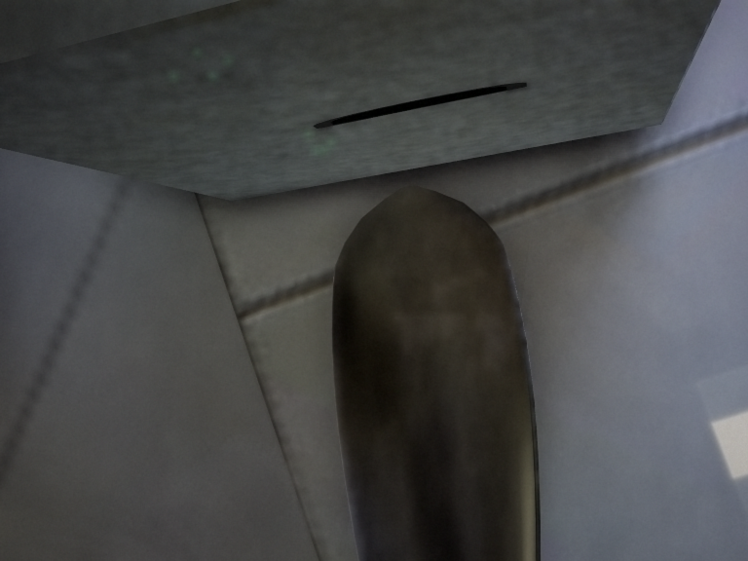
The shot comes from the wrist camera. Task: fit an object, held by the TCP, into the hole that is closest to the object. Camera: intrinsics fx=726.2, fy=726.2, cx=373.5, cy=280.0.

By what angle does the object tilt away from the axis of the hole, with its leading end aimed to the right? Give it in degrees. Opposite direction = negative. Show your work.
Leading end at (407, 188)
30 mm back along its center line: (438, 468)
If it were straight, that would be at (442, 461)
The difference has a component of 3.7 px to the left
At about 9.5 px/mm, that's 3.7 / 9.5 = 0.4 mm
Its rear end leans asin(0.4 / 30) = 1° that way, so its leading end points to the right
So: 1
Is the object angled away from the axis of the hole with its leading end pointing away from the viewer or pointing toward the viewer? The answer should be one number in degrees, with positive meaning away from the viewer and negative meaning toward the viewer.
8
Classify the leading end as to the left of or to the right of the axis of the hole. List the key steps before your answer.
Leading end at (407, 188), hole at (414, 105)
Gap along the axis ≈ 11.0 mm
Pushed straight in, it lands at (395, 90)
Its miss has a component of 17.4 px to the left
Scale that way ≈ 8.71 px/mm
Offset = 17.4 / 8.71 = 2.0 mm
So: Left
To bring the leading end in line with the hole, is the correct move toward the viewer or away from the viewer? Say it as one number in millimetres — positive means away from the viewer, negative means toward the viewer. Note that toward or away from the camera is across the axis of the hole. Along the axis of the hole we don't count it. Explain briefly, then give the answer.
Leading end at (407, 188), hole at (414, 105)
Gap along the axis ≈ 11.0 mm
Pushed straight in, it lands at (395, 90)
Its miss has a component of 17.1 px toward the viewer
Scale that way ≈ 2.44 px/mm
Offset = 17.1 / 2.44 = 7.0 mm
So: 7.0
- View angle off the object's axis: 73 deg
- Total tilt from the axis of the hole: 8 deg
